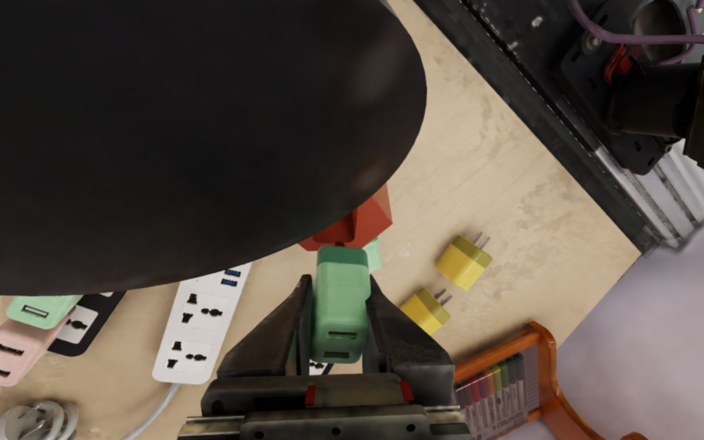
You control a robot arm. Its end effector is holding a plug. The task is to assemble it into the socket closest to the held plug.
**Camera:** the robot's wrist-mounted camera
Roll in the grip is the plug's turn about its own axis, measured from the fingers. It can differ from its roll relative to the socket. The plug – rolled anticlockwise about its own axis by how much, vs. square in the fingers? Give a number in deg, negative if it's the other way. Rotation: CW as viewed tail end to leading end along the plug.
-9
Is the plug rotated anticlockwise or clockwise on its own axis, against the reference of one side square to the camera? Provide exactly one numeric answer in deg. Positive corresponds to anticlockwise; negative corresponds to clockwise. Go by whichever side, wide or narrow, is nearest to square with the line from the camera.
-9
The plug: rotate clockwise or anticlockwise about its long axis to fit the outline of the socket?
Anticlockwise
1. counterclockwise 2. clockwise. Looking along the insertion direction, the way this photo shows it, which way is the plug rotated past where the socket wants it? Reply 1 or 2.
2
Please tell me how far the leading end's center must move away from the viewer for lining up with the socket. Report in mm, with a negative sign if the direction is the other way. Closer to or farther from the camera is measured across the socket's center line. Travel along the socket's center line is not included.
-3.7
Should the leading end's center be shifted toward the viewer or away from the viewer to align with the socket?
Toward
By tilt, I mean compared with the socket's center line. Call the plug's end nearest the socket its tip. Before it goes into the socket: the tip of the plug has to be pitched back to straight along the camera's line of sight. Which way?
Toward the lens
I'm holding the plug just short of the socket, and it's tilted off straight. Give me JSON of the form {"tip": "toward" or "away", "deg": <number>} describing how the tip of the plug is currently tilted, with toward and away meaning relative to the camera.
{"tip": "away", "deg": 14}
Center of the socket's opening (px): (333,225)
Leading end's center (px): (338,249)
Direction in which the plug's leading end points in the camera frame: [-0.04, -0.65, 0.76]
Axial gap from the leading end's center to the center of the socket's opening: 15.5 mm
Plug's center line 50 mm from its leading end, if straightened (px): (340,332)
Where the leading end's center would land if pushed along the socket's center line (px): (337,228)
